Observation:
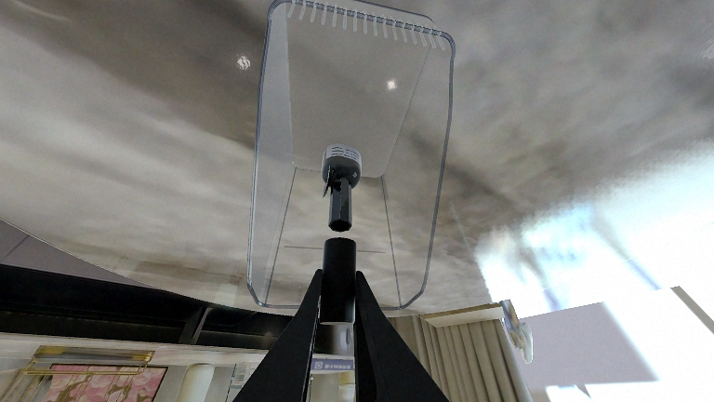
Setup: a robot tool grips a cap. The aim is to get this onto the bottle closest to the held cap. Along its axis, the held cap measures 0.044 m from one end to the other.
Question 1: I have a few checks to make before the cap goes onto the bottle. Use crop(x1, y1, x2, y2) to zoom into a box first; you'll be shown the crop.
crop(220, 160, 400, 340)
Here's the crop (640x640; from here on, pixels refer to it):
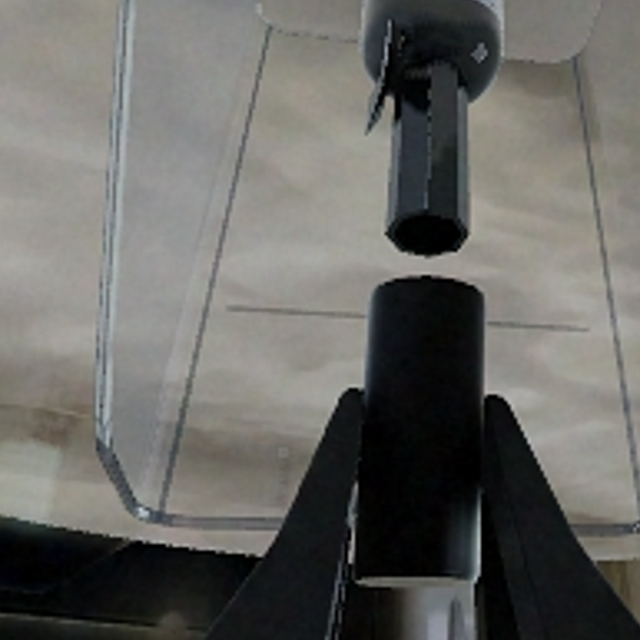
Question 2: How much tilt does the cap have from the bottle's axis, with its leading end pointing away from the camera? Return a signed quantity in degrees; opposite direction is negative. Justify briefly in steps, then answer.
Leading end at [427, 299]
30 mm back along its center line: [419, 480]
If it were straight, that would be at [424, 473]
The difference has a component of 8.7 px farther from the camera
At about 2.23 px/mm, that's 8.7 / 2.23 = 3.9 mm
Its tail end leans asin(3.9 / 30) = 7° that way, so its leading end points closer to the camera
Final answer: -7
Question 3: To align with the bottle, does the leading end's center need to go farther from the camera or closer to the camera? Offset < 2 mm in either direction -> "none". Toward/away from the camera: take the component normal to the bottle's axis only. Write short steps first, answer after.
Leading end at [427, 299], bottle at [427, 234]
Gap along the axis ≈ 14.1 mm
Pushed straight on, it lands at [429, 233]
Its miss has a component of 1.3 px closer to the camera
Scale that way ≈ 3.04 px/mm
Offset = 1.3 / 3.04 = 0.4 mm
Final answer: none
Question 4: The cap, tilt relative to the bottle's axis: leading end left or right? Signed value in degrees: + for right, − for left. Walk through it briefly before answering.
Leading end at [427, 299]
30 mm back along its center line: [419, 480]
If it were straight, that would be at [424, 473]
The difference has a component of 4.4 px left
At about 6.52 px/mm, that's 4.4 / 6.52 = 0.7 mm
Its tail end leans asin(0.7 / 30) = 1° that way, so its leading end points right
Final answer: 1
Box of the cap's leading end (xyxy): [369, 275, 485, 320]
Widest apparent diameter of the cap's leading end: 116 px
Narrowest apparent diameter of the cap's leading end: 45 px
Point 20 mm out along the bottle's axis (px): [425, 330]
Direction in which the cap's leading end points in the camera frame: [0.00, -0.83, 0.55]
